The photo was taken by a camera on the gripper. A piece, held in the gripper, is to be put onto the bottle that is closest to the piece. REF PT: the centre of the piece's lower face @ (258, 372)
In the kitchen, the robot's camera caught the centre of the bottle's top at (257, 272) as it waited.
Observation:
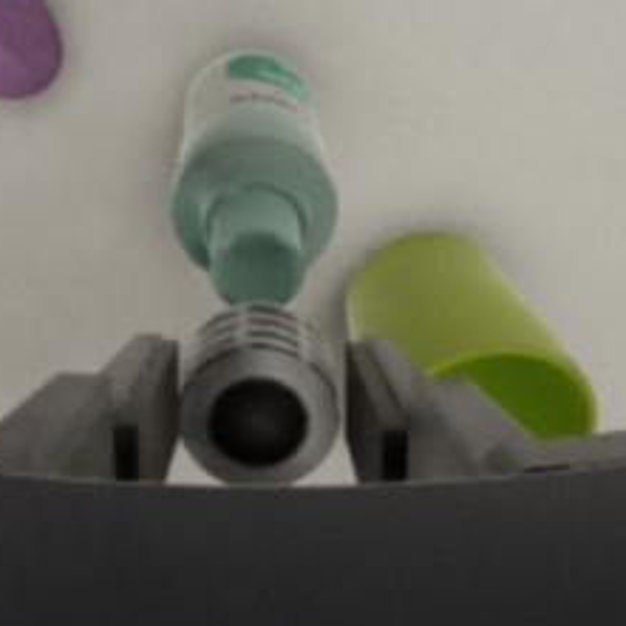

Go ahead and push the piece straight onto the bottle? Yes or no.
No. Swing the piece's rear end 15° away from the viewer, pivoting on its leading end. Move the piece 4.8 mm toward the viewer. Then push it straight on.
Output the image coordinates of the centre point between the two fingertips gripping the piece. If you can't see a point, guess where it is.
(262, 389)
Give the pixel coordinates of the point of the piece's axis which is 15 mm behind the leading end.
(258, 403)
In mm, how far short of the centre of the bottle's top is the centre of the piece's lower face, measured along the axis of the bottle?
29.7 mm
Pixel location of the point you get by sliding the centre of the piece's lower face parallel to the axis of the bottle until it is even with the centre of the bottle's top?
(255, 292)
